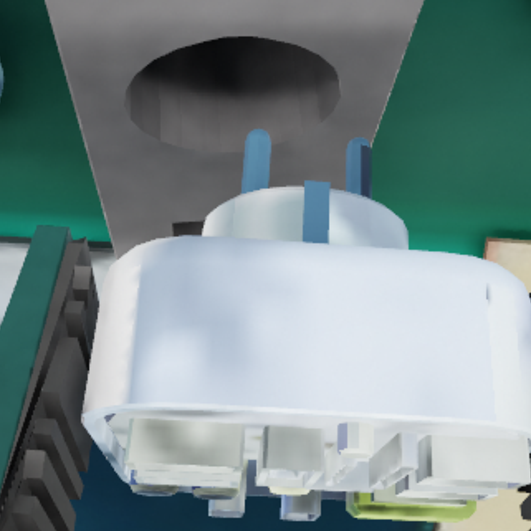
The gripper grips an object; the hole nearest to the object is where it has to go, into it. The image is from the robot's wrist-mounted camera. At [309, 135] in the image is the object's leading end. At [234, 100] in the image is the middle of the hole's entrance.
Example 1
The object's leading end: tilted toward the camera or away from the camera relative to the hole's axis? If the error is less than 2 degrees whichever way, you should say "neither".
neither
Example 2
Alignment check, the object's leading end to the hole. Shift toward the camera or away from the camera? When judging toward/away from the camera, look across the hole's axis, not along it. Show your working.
Leading end at [309, 135], hole at [234, 100]
Gap along the axis ≈ 5.9 mm
Pushed straight in, it lands at [305, 108]
Its miss has a component of 15.2 px away from the camera
Scale that way ≈ 2.71 px/mm
Offset = 15.2 / 2.71 = 5.6 mm
=> toward
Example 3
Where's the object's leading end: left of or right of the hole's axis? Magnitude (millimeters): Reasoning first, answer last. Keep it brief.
Leading end at [309, 135], hole at [234, 100]
Gap along the axis ≈ 5.9 mm
Pushed straight in, it lands at [305, 108]
Its miss has a component of 69.9 px right
Scale that way ≈ 5.31 px/mm
Offset = 69.9 / 5.31 = 13.2 mm
=> right, 13.2 mm
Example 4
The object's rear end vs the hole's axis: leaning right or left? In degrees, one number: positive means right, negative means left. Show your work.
Leading end at [309, 135]
50 mm back along its center line: [298, 407]
If it were straight, that would be at [344, 406]
The difference has a component of 46.1 px left
At about 6.25 px/mm, that's 46.1 / 6.25 = 7.4 mm
Its rear end leans asin(7.4 / 50) = 9° that way, so its leading end points right
=> -9
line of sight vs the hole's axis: 59 degrees
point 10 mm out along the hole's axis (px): [238, 148]
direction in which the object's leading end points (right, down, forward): [0.03, -0.87, 0.49]
